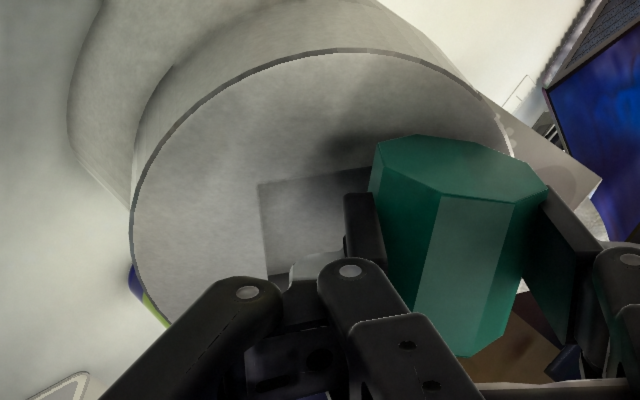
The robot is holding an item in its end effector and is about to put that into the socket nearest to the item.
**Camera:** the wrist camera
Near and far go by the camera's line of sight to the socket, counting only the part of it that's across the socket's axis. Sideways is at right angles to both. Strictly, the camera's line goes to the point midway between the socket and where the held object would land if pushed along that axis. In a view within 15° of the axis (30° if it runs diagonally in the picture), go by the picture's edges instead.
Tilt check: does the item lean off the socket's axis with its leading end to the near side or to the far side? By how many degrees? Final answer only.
13° to the far side
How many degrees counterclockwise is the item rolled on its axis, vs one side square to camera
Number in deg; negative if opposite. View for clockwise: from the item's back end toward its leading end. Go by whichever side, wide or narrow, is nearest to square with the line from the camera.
-31
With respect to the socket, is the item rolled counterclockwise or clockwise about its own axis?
Clockwise
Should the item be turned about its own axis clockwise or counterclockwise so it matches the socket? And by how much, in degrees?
13° counterclockwise
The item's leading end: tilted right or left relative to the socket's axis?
Right
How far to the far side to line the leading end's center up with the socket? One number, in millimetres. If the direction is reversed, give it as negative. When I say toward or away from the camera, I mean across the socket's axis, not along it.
0
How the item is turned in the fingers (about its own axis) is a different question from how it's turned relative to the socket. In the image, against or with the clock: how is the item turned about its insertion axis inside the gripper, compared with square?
with the clock
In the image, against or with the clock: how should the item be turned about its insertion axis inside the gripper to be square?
against the clock
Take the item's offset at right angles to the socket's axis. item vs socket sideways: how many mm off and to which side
27 mm, right
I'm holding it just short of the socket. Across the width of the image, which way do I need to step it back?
To the left.
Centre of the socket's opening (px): [331, 234]
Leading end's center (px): [428, 207]
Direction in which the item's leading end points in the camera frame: [-0.02, -0.42, 0.91]
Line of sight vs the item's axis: 27°
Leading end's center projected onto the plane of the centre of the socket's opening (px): [421, 194]
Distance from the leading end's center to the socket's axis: 27 mm
